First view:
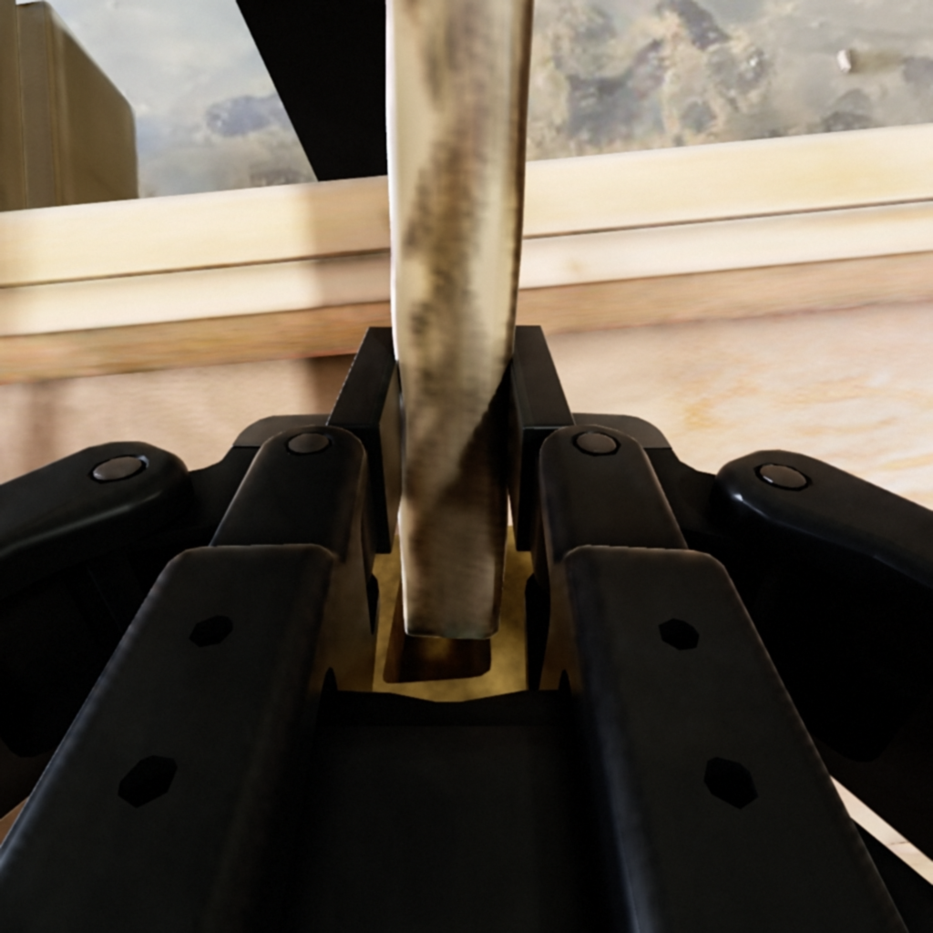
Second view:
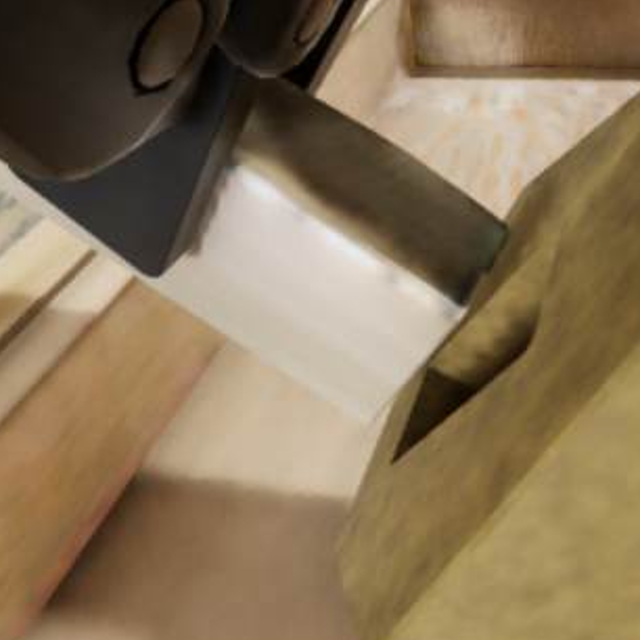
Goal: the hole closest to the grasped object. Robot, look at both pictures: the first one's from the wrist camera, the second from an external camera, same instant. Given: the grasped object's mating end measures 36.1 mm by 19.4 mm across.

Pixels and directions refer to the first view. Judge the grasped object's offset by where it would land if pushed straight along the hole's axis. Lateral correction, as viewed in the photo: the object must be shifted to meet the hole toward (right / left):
Left
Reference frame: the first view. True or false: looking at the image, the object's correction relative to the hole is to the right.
False
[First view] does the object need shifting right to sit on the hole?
no
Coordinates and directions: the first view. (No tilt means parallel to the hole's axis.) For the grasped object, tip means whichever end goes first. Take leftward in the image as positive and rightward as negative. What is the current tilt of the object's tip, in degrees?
7°
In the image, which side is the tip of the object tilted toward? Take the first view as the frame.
Left
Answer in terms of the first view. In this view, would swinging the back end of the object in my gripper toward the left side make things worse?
No
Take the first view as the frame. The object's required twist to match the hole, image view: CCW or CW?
CCW
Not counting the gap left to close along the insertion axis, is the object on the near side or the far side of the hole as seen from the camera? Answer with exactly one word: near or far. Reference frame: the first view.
far
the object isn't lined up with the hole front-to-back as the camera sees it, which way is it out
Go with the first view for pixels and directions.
back, away from the camera
